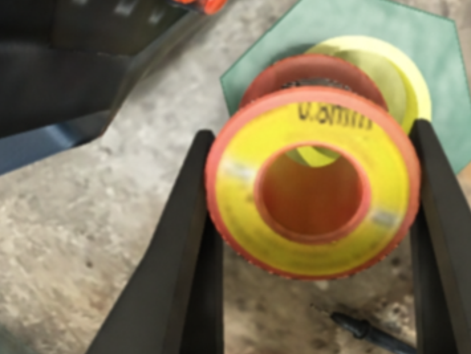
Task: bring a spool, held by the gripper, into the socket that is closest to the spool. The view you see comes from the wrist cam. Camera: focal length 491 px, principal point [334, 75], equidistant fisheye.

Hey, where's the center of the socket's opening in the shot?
[354, 117]
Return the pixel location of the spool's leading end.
[313, 131]
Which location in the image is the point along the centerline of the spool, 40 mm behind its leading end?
[309, 187]
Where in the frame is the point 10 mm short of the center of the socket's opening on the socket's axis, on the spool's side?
[356, 122]
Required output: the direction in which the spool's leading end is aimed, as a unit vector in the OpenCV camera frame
[-0.02, -0.20, 0.98]
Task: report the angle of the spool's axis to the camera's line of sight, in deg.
18 degrees
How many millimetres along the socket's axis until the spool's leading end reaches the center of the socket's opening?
Unclear from nearly end-on: probably 21 to 39 mm. A look from the side would settle it.
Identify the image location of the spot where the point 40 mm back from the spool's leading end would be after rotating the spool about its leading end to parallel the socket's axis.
[310, 170]
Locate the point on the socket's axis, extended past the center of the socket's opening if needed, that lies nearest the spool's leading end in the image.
[360, 135]
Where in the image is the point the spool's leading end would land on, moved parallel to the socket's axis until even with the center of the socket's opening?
[315, 113]
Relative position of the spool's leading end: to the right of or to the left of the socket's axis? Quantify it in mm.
Left, 13.8 mm
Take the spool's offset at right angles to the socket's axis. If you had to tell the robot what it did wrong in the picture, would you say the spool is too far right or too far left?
I'd say it's too far left.
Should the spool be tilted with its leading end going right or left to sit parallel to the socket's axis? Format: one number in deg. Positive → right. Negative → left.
0
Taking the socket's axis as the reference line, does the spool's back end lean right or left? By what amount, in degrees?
0 degrees
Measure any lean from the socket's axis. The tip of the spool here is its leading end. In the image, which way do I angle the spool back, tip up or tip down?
Tip down
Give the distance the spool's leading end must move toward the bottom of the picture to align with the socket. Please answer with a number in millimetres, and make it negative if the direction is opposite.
1.3
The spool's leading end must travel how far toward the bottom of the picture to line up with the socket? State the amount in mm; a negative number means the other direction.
1.3
